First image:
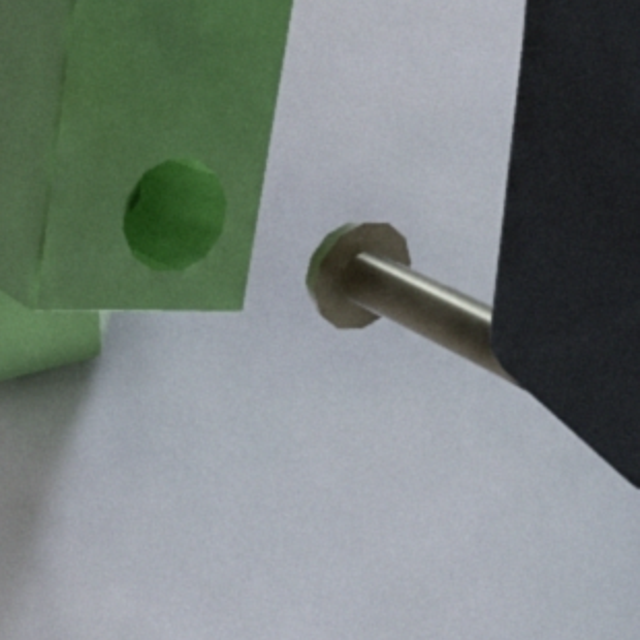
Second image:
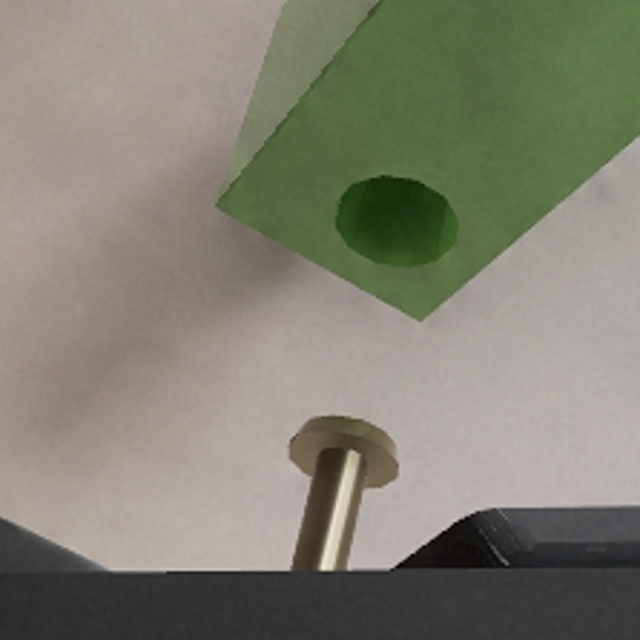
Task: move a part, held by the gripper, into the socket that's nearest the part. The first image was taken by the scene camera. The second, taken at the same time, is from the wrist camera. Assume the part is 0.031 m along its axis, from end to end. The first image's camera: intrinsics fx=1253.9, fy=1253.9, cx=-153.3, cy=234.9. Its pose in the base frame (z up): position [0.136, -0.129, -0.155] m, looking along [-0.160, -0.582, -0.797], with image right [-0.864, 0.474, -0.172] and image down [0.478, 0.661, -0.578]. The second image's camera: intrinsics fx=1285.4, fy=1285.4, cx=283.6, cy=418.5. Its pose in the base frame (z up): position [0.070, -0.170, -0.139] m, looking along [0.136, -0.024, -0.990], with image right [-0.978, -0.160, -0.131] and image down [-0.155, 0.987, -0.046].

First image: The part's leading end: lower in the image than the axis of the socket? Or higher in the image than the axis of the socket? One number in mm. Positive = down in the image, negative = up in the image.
-1.2
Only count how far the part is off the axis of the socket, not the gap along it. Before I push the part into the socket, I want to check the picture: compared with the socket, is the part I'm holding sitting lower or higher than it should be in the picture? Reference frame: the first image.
higher
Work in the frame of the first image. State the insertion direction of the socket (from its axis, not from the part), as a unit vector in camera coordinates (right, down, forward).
[-0.30, -0.23, 0.93]
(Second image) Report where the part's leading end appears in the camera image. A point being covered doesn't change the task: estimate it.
(349, 432)
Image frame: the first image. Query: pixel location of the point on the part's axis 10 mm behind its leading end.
(420, 304)
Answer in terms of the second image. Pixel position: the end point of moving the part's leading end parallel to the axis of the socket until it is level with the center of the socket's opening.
(398, 212)
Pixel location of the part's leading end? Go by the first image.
(340, 265)
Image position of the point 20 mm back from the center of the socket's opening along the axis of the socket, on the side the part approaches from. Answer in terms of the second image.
(363, 370)
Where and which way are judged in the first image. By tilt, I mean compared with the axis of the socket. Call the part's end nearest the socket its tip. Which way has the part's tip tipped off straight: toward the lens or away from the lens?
Toward the lens, by 3°.
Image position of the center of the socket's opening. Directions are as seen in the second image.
(395, 223)
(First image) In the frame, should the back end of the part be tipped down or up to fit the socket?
up
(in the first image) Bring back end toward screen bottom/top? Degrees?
Toward screen top, 4°
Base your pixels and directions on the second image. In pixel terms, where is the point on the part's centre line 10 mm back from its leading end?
(327, 529)
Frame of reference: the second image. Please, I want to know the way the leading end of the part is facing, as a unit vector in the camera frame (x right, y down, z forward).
[0.22, -0.84, 0.50]
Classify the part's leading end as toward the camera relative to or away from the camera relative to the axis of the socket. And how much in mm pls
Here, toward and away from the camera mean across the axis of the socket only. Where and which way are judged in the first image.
toward, 1.1 mm
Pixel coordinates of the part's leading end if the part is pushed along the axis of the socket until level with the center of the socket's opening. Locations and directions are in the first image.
(172, 202)
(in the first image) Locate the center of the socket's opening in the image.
(175, 215)
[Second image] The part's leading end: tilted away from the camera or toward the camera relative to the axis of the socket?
toward
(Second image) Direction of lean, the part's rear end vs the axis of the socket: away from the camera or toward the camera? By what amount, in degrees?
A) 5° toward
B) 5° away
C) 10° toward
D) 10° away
B
